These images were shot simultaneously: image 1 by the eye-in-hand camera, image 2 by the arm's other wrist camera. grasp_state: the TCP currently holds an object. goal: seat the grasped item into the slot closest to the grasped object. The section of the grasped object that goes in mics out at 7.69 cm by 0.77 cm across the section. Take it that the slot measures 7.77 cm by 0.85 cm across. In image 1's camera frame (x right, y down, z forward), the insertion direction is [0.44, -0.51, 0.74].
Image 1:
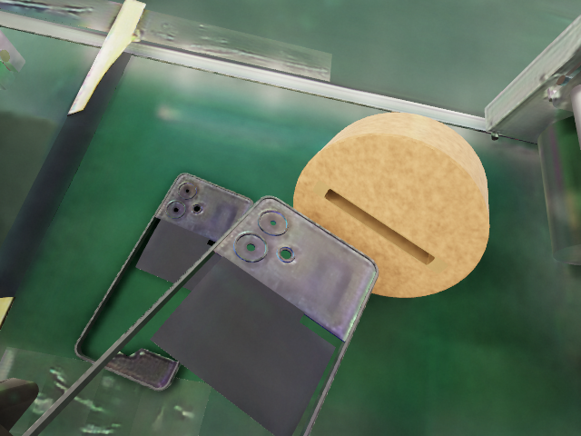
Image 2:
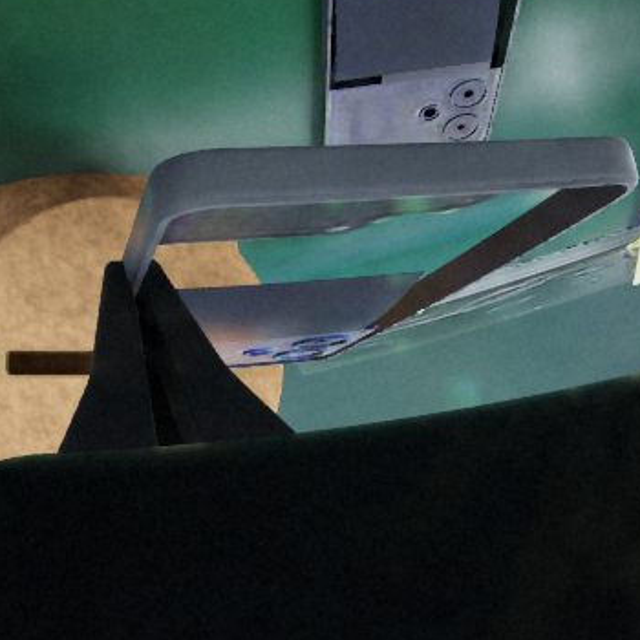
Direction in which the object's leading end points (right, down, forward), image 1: [0.49, -0.60, 0.63]
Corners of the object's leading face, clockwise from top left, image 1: (272, 193), (377, 260), (371, 267), (269, 201)
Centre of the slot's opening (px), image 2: (117, 362)
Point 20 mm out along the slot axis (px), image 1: (369, 244)
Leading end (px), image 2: (213, 359)
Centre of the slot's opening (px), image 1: (377, 226)
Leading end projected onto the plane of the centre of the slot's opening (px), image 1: (340, 202)
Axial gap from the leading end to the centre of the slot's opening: 32.9 mm

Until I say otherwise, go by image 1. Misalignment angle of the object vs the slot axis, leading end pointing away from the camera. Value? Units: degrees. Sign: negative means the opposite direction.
-9

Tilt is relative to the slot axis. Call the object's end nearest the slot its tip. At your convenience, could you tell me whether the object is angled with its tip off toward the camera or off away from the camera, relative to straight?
Toward
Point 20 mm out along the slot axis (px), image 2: (121, 362)
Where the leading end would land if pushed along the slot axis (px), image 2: (196, 360)

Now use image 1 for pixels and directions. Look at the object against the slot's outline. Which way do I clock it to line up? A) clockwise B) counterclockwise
A

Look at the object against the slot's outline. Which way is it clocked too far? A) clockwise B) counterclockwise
B
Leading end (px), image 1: (321, 229)
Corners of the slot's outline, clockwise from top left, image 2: (5, 350), (226, 348), (227, 371), (5, 374)

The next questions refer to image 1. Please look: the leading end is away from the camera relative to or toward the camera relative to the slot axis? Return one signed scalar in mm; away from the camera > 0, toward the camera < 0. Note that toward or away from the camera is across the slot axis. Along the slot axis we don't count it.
-3.1

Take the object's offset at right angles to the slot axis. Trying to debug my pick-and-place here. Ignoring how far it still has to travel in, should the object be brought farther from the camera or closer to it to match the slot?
Farther
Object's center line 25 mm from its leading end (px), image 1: (300, 260)

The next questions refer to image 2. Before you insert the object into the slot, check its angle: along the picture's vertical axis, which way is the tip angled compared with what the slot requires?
Down

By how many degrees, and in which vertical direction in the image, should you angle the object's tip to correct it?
9° up
